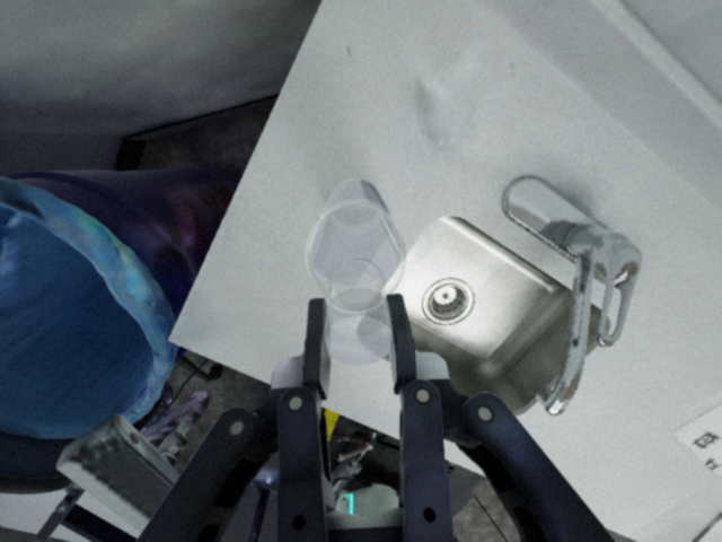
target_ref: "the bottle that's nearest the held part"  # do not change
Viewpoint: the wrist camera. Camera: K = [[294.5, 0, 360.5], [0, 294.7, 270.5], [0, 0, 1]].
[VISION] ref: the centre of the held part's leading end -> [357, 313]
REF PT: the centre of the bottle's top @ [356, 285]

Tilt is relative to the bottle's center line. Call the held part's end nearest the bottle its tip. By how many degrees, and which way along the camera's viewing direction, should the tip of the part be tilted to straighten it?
11° away from the camera
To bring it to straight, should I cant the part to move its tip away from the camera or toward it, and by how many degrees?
Tip away from the camera, 11°
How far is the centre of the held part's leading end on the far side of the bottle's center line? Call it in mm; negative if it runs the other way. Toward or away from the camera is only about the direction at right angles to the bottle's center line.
0.3
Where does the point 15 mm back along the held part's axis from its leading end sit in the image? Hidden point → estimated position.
[358, 337]
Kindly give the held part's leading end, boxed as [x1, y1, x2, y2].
[325, 287, 389, 336]
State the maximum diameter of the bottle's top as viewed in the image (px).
60 px
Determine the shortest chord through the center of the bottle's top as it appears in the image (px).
54 px
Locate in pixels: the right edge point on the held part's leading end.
[389, 312]
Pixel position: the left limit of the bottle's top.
[326, 286]
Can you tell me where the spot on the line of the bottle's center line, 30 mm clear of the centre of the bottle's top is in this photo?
[356, 313]
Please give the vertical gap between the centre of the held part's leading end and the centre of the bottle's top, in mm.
29.8 mm
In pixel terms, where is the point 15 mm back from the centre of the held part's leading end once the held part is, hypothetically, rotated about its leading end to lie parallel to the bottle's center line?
[358, 332]
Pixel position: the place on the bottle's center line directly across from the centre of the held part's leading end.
[356, 313]
